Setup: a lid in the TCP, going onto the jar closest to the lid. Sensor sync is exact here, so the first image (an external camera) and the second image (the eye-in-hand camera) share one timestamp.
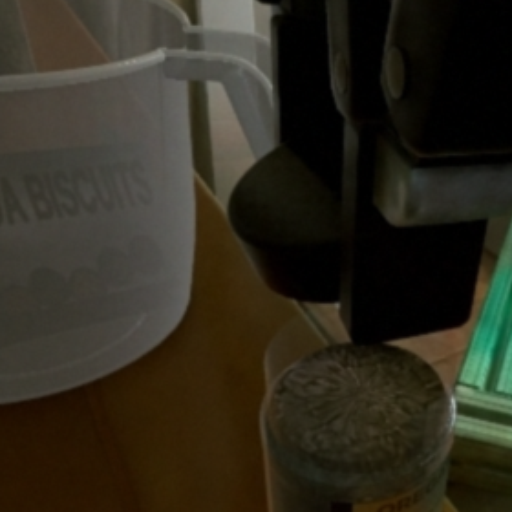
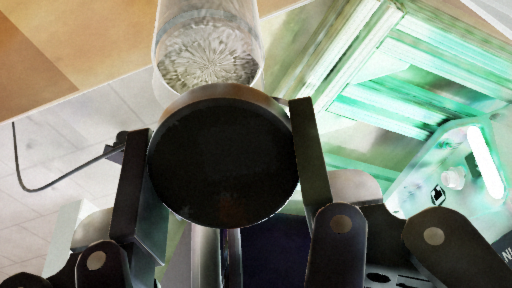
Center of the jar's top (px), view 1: [362, 394]
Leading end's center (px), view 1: [368, 223]
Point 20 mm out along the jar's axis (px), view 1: [365, 325]
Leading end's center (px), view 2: [226, 149]
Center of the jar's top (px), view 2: [209, 66]
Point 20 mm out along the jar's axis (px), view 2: [209, 102]
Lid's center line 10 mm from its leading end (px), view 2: [224, 166]
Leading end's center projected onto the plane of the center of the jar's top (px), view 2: [222, 66]
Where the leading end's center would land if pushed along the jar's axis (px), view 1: [362, 379]
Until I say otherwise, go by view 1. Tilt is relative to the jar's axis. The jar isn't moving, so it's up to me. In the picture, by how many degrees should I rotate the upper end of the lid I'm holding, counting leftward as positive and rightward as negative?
-19.1°
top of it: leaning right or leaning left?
left
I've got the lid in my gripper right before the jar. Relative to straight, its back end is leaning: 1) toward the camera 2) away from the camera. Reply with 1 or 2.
1
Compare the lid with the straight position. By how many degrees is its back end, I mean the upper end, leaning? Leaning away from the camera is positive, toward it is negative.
-5.7°
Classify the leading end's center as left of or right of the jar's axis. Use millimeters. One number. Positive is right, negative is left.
0
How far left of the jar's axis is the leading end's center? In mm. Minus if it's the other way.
0
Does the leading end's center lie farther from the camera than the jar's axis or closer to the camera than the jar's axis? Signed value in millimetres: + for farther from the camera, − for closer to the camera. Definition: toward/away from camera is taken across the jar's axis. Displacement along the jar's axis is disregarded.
5
